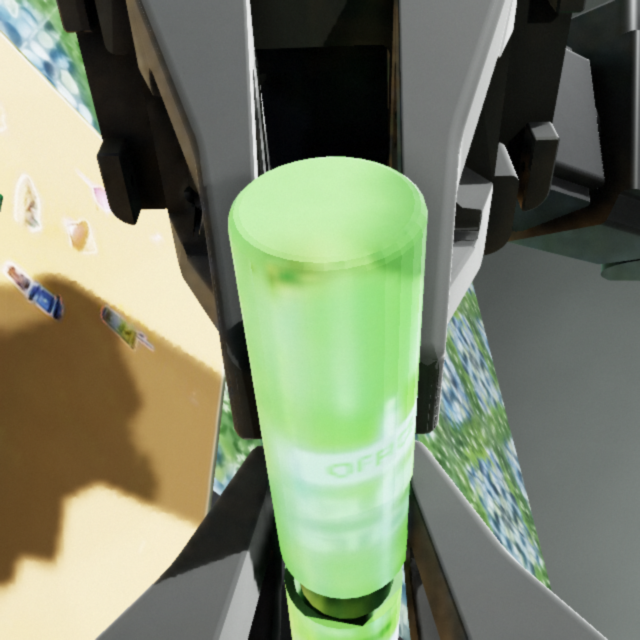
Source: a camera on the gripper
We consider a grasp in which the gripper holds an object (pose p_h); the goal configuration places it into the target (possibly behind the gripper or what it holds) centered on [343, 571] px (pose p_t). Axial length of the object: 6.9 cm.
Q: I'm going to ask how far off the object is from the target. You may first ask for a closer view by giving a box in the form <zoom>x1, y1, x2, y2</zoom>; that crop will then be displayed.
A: <zoom>160, 250, 550, 640</zoom>
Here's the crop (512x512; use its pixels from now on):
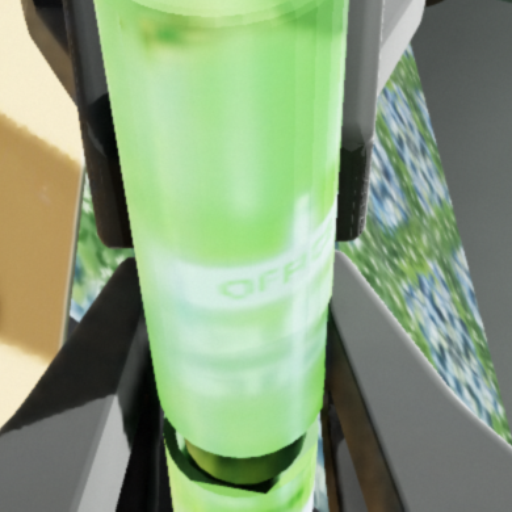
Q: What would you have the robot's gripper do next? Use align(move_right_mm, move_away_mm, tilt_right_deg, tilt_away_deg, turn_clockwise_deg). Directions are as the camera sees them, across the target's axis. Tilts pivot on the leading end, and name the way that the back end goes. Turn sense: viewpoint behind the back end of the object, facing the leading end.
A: align(-0.4, 1.8, 1, 1, 0)
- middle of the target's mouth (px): [240, 422]
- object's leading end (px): [244, 424]
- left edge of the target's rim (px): [174, 423]
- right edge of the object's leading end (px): [306, 422]
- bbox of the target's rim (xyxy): [175, 365, 306, 484]
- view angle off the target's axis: 30°
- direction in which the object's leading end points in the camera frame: [0.05, 0.73, 0.68]
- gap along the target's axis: 2.8 mm
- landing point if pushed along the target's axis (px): [244, 436]
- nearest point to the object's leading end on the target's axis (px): [240, 410]
